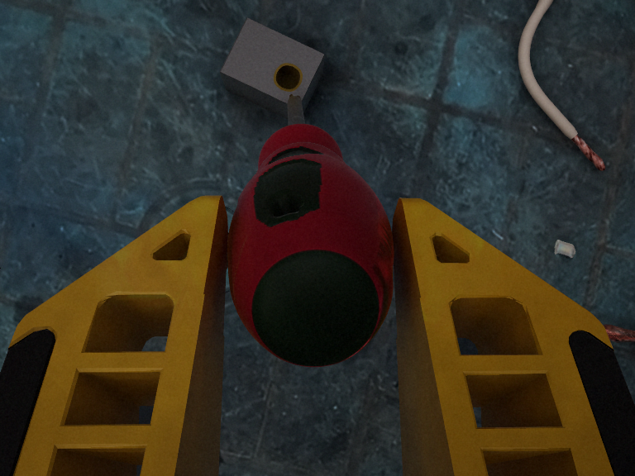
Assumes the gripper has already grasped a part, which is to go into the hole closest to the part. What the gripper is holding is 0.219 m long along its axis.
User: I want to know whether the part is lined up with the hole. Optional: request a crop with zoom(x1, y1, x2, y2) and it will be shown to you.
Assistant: zoom(210, 20, 340, 150)
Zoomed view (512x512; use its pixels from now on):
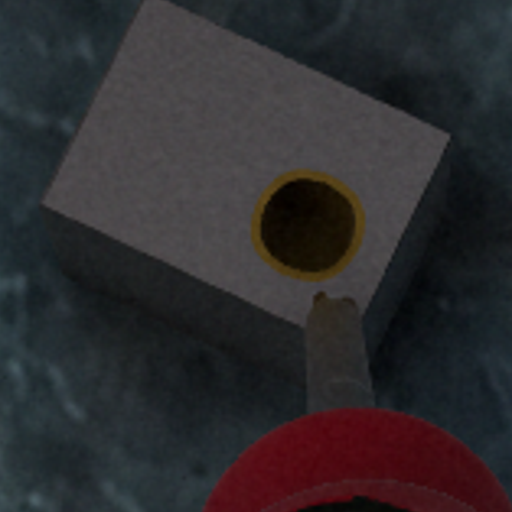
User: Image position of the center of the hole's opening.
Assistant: (307, 225)
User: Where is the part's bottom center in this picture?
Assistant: (331, 308)
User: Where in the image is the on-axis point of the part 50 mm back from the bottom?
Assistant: (338, 383)
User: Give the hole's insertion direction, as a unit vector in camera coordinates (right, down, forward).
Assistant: [-0.03, 0.07, 1.00]
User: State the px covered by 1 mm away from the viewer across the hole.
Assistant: 8.9
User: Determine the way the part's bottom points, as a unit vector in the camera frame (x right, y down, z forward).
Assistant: [-0.04, -0.32, 0.95]
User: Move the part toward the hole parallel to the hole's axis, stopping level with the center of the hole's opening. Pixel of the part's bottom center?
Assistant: (331, 312)
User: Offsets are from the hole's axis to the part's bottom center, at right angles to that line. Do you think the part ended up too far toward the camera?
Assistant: Yes
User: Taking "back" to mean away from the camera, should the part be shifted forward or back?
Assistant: back
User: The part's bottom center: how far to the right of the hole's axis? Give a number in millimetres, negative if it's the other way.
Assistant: 2.3
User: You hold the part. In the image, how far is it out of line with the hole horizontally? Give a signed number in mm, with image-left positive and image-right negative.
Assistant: -2.3 mm
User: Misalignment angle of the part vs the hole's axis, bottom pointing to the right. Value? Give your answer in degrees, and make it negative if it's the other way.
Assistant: 0
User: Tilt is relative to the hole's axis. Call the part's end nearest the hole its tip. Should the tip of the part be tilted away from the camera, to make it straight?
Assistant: No
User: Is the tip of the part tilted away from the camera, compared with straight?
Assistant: Yes
